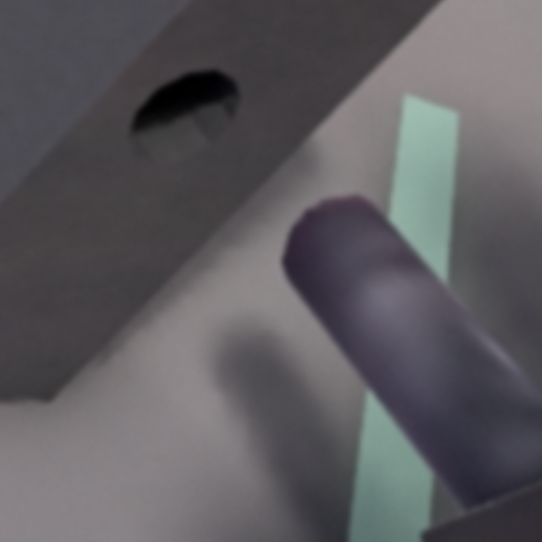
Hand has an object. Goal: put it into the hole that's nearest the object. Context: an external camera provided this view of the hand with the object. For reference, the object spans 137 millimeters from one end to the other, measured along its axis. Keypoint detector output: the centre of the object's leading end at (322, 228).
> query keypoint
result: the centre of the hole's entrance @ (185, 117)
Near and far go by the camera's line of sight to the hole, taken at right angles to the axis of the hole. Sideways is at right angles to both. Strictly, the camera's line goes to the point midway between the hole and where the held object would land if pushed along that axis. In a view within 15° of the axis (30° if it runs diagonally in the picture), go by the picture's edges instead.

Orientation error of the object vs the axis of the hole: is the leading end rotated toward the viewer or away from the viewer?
Away

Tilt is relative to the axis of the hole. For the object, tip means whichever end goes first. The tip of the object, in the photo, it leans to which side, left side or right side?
left

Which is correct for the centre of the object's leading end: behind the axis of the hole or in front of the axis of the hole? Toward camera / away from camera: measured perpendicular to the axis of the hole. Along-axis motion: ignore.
Behind

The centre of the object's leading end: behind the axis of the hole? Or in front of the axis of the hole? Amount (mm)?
3.6 mm behind
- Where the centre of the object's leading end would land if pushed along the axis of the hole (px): (239, 105)
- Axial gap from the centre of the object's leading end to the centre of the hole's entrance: 17.6 mm
